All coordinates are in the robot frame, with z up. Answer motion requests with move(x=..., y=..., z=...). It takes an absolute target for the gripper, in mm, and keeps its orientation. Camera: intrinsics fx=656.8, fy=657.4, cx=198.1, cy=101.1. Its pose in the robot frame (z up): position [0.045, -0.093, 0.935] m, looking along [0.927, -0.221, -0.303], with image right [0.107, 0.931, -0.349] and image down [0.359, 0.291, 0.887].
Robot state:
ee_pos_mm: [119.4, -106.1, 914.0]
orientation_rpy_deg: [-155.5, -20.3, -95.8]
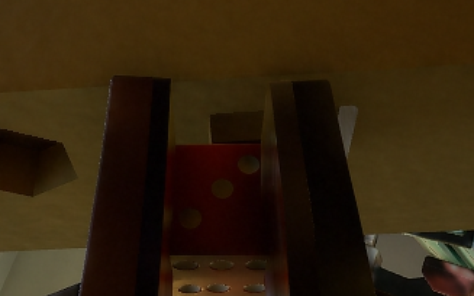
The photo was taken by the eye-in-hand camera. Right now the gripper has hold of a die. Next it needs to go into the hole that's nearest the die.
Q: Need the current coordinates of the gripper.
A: [119.4, -106.1, 914.0]
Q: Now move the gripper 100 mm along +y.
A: move(x=119.4, y=-6.1, z=914.0)
